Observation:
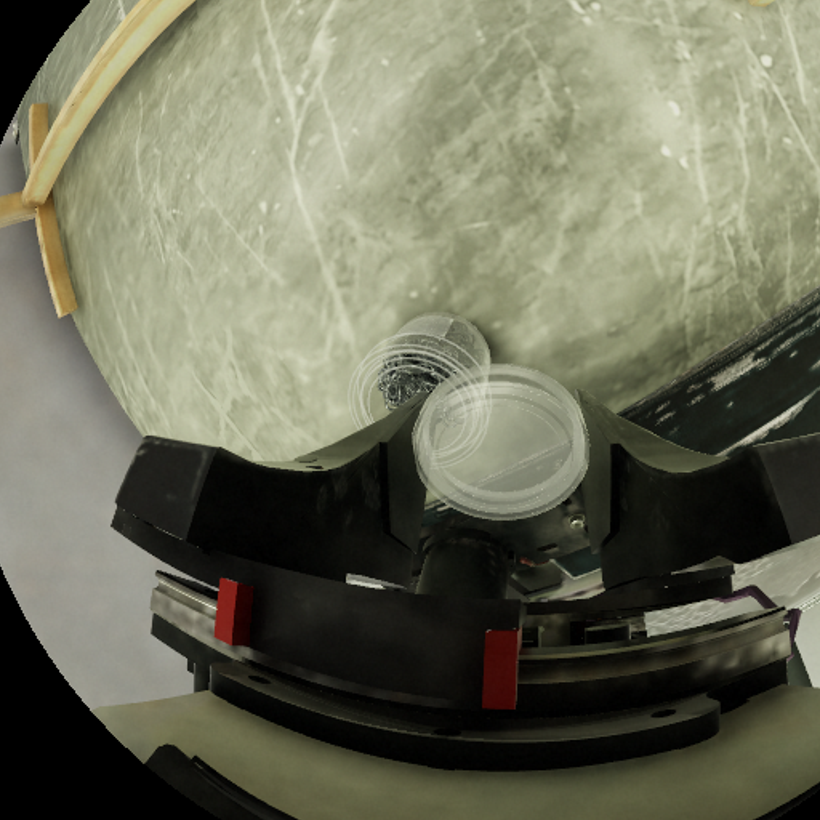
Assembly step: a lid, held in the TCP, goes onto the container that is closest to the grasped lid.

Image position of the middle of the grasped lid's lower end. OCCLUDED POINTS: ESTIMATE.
(501, 439)

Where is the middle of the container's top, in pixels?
(415, 413)

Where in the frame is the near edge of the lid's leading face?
(527, 366)

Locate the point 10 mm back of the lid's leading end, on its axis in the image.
(499, 457)

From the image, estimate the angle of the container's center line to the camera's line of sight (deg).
36°

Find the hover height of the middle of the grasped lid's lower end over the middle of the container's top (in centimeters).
1.7 cm

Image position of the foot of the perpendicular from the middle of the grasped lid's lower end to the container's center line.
(403, 437)

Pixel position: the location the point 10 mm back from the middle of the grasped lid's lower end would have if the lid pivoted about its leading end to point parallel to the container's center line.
(499, 457)

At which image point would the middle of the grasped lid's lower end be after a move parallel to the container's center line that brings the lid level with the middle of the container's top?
(503, 413)

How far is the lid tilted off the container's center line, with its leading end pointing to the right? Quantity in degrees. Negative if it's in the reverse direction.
0

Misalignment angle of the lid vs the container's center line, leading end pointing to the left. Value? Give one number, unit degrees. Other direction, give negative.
0

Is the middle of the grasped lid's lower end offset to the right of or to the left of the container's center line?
right

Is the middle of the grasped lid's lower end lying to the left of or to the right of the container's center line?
right

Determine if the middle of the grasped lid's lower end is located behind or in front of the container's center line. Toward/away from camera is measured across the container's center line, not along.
in front

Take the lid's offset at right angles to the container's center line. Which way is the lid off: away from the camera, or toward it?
toward
